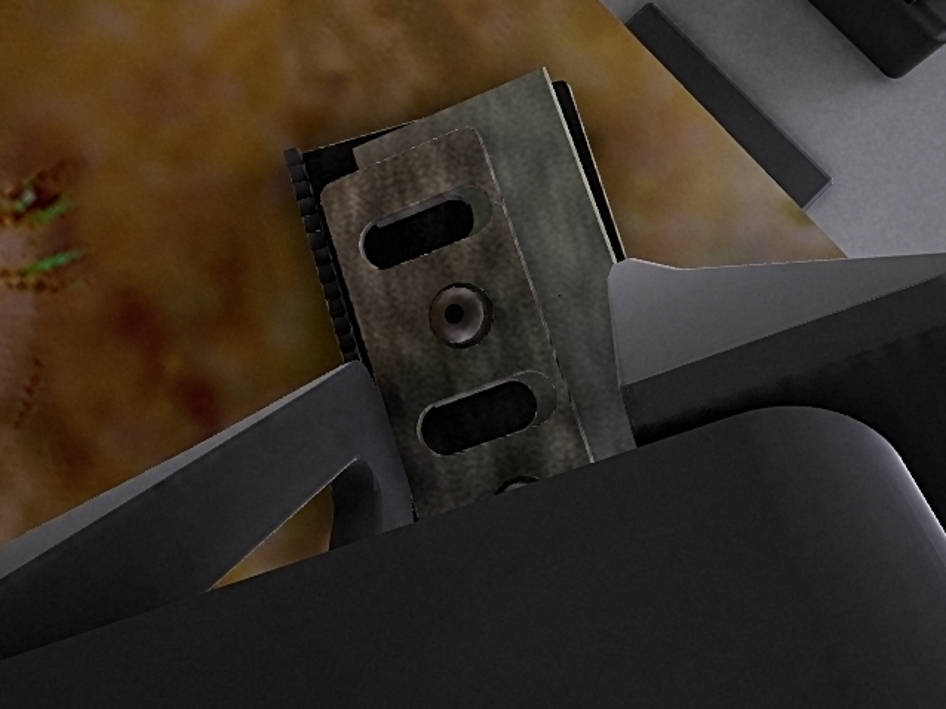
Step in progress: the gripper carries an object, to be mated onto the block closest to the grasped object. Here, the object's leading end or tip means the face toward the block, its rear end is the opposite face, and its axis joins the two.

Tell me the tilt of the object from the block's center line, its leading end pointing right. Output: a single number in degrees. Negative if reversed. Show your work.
Leading end at [526, 402]
10 mm back along its center line: [508, 402]
If it were straight, that would be at [532, 400]
The difference has a component of 23.7 px left
At about 8.23 px/mm, that's 23.7 / 8.23 = 2.9 mm
Its rear end leans asin(2.9 / 10) = 17° that way, so its leading end points right
So: 17
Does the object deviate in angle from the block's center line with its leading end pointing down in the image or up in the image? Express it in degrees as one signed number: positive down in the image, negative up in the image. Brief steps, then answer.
Leading end at [526, 402]
10 mm back along its center line: [508, 402]
If it were straight, that would be at [532, 400]
The difference has a component of 2.0 px down in the image
At about 8.31 px/mm, that's 2.0 / 8.31 = 0.2 mm
Its rear end leans asin(0.2 / 10) = 1° that way, so its leading end points up in the image
So: -1
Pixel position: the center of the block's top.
[518, 405]
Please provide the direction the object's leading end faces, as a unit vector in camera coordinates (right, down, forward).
[0.25, 0.12, 0.96]
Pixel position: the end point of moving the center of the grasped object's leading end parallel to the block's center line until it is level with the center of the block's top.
[521, 403]
